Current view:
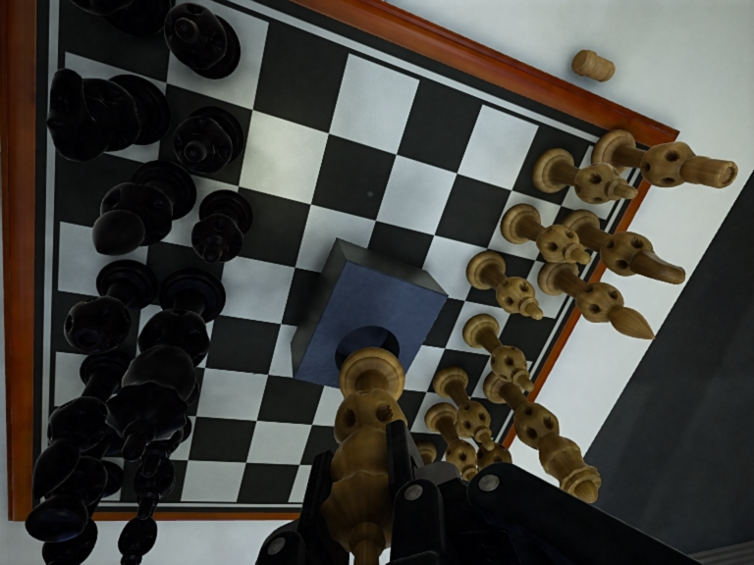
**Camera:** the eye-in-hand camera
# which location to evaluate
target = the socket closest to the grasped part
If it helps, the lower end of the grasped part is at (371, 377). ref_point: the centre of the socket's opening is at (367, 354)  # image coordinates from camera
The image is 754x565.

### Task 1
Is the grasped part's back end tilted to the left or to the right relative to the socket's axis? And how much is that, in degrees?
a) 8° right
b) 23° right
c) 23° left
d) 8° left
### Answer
d
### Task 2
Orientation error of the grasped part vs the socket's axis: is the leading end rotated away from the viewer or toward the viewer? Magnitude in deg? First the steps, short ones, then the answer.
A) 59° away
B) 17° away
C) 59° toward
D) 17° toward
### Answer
Leading end at (371, 377)
50 mm back along its center line: (371, 426)
If it were straight, that would be at (396, 447)
The difference has a component of 24.4 px toward the viewer
At about 1.71 px/mm, that's 24.4 / 1.71 = 14.3 mm
Its back end leans asin(14.3 / 50) = 17° that way, so its leading end points away from the viewer
Answer: B
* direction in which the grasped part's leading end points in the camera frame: [0.00, -0.19, 0.98]
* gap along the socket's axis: 20.0 mm
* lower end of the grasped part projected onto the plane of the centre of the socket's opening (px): (364, 356)
